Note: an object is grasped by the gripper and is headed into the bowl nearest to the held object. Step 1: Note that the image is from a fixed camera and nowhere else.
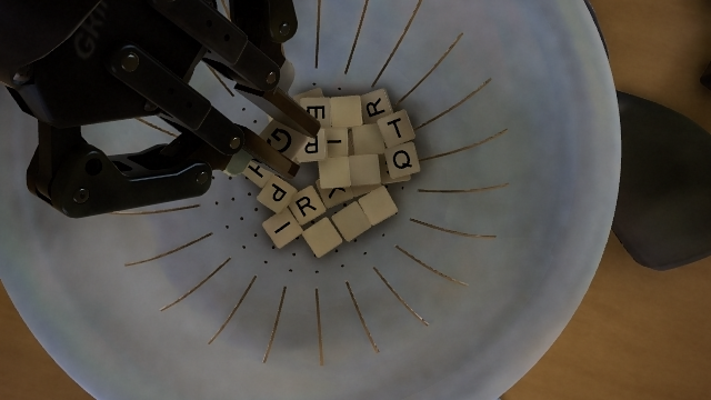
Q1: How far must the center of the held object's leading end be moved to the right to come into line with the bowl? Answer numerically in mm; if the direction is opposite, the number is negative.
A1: +12

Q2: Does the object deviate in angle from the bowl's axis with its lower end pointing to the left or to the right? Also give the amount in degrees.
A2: Hard to tell from this view: probably between 4.0 degrees left and 24.0 degrees right. I'd look again from closer, or from another side.

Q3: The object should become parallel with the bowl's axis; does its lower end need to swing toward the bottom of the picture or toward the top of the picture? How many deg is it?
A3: Can't tell exactly from this view: somewhere between 15.0 degrees up and 14.0 degrees down. I'd look again from closer, or from another side.

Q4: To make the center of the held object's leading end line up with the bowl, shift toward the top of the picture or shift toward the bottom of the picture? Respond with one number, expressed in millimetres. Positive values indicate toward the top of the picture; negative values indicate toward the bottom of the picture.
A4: -1

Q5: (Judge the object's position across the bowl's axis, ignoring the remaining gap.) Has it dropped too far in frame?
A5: No

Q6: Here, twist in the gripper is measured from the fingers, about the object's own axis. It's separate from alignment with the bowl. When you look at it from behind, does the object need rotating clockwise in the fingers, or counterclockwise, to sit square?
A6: counterclockwise
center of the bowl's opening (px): (307, 156)
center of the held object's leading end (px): (281, 143)
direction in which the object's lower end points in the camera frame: [0.04, 0.15, 0.99]
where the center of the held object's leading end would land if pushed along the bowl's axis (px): (284, 154)
